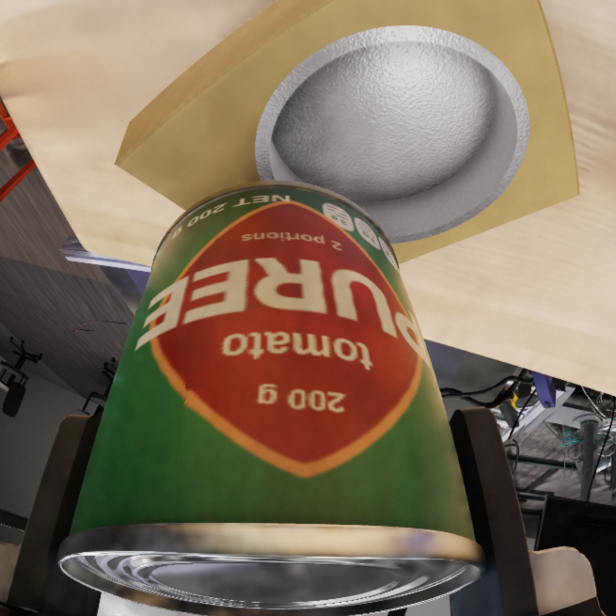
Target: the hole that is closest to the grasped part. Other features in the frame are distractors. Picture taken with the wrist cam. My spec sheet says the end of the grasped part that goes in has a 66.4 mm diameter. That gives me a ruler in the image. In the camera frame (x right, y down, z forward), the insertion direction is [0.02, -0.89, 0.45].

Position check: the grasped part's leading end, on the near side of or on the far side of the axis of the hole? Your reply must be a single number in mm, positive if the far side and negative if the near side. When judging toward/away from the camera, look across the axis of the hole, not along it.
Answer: 16.6
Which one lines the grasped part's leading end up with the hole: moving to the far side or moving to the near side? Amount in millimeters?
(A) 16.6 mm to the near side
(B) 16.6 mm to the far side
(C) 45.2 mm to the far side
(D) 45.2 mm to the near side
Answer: A
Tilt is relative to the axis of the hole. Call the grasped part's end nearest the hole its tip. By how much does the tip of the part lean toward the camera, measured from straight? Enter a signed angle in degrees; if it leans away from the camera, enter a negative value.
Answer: -19°
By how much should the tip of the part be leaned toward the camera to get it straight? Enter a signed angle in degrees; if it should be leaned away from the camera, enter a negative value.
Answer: 19°
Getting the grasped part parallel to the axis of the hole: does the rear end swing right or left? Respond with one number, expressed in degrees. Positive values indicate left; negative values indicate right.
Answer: 3
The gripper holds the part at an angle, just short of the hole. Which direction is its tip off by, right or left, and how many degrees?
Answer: Left, 3 degrees
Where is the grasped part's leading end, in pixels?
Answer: (275, 294)
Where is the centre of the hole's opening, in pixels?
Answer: (399, 157)
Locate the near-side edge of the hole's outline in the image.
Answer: (394, 41)
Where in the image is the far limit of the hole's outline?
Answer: (398, 236)
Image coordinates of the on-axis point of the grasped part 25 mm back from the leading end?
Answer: (275, 366)
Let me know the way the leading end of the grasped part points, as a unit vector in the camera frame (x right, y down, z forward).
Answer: [0.05, -0.70, 0.72]
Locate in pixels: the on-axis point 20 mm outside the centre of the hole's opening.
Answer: (417, 212)
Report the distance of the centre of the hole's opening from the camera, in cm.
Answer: 11.5 cm
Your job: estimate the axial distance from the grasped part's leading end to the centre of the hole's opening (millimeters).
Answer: 27.9
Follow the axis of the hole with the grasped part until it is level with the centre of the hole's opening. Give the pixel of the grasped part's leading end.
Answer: (273, 216)
